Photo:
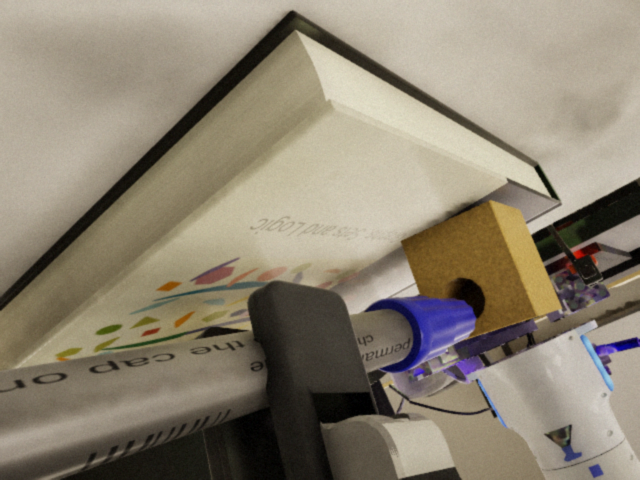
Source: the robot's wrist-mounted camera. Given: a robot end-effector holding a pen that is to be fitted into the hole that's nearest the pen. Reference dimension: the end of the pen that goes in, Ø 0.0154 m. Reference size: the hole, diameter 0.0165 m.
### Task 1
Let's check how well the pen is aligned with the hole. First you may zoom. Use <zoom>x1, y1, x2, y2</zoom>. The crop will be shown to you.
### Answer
<zoom>380, 210, 560, 390</zoom>
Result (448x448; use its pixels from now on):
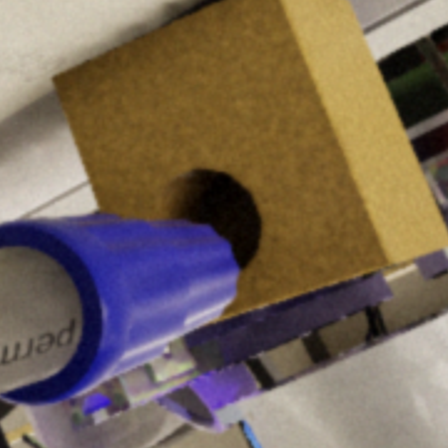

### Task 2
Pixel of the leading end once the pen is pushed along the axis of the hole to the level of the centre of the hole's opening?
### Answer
(232, 261)

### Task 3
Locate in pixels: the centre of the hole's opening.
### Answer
(204, 225)

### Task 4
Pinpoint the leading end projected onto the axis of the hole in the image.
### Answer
(164, 231)

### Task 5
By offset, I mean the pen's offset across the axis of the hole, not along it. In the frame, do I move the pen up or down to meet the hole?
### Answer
up

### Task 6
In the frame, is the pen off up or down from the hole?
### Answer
down

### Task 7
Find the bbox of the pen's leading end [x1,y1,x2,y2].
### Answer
[147, 220, 242, 320]

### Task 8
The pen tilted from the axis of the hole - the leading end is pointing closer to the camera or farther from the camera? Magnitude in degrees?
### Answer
0 deg

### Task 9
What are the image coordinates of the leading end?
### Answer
(193, 270)

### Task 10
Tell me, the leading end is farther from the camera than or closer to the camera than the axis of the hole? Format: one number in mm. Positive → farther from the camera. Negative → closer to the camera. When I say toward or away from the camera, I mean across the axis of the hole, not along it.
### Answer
-3

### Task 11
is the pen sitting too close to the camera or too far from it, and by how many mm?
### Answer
too close to the camera, 3 mm

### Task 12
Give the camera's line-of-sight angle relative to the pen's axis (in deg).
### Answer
21 deg

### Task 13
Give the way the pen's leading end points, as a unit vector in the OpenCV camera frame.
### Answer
[0.57, 0.03, 0.82]

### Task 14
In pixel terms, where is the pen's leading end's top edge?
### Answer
(182, 221)

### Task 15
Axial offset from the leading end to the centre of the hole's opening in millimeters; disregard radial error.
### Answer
15 mm

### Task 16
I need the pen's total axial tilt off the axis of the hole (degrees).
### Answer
1 deg
